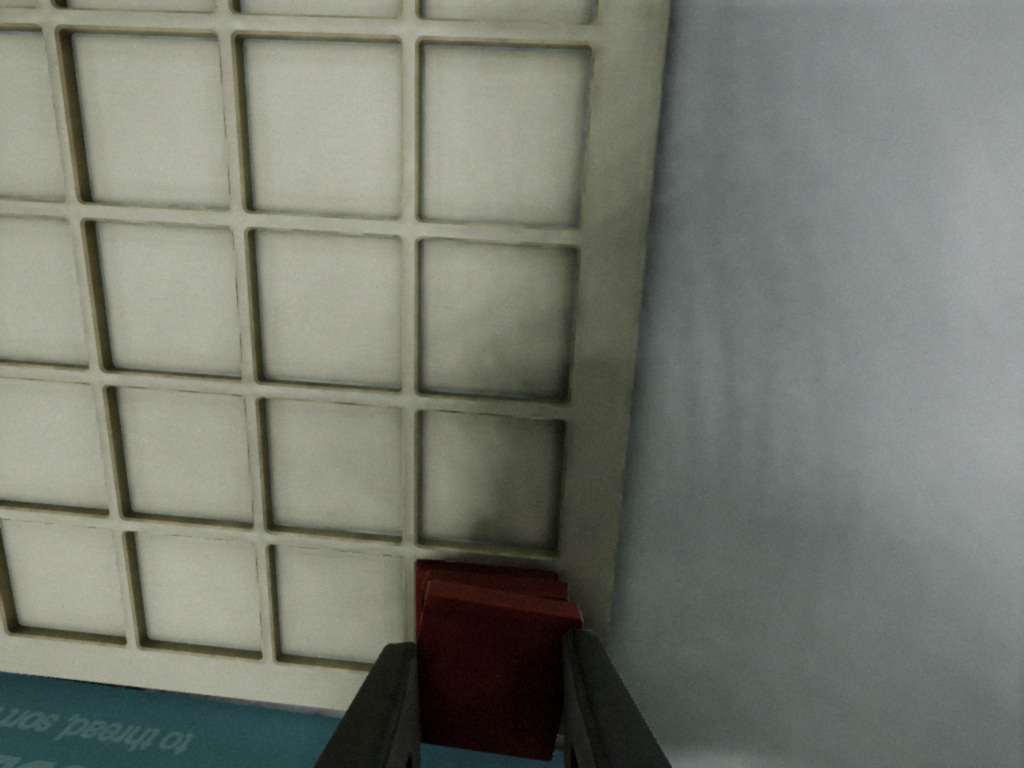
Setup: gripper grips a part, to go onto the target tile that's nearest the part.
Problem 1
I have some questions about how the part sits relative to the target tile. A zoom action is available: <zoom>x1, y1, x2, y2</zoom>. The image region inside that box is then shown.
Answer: <zoom>360, 498, 630, 768</zoom>
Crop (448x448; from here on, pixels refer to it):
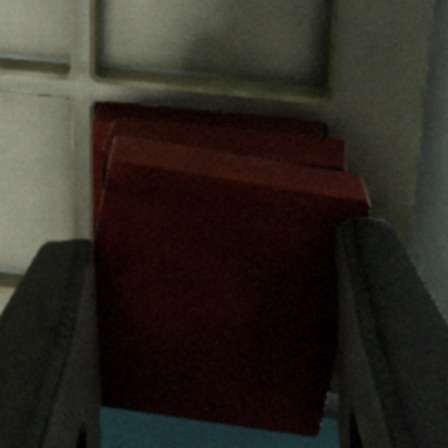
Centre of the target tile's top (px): [218, 261]
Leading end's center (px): [216, 269]
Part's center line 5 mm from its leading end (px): [216, 301]
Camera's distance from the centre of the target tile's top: 11.3 cm
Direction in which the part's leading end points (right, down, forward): [-0.04, -0.14, 0.99]
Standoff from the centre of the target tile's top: 4 mm
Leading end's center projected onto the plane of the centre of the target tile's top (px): [220, 242]
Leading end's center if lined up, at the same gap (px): [213, 288]
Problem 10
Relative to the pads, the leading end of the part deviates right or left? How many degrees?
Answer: 0°
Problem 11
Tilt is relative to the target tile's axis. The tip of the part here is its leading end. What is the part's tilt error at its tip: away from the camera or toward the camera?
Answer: The tip is off by 7° away from the camera.
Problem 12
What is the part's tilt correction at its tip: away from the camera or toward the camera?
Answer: The tip needs 7° toward the camera.
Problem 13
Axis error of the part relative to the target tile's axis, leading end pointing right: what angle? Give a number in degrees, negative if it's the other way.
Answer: -6
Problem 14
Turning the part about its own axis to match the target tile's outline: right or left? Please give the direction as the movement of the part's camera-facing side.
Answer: Left
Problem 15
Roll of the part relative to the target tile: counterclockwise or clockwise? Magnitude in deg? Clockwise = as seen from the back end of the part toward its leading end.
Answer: 8° clockwise
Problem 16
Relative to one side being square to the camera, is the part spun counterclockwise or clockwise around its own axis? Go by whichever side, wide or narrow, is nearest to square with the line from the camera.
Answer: Clockwise
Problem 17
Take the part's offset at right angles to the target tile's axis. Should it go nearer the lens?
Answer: No
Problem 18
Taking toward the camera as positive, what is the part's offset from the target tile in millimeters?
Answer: 2 mm
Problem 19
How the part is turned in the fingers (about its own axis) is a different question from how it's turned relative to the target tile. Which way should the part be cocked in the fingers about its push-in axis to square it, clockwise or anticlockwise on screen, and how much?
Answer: anticlockwise, 12°
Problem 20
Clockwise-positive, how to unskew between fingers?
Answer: -12°
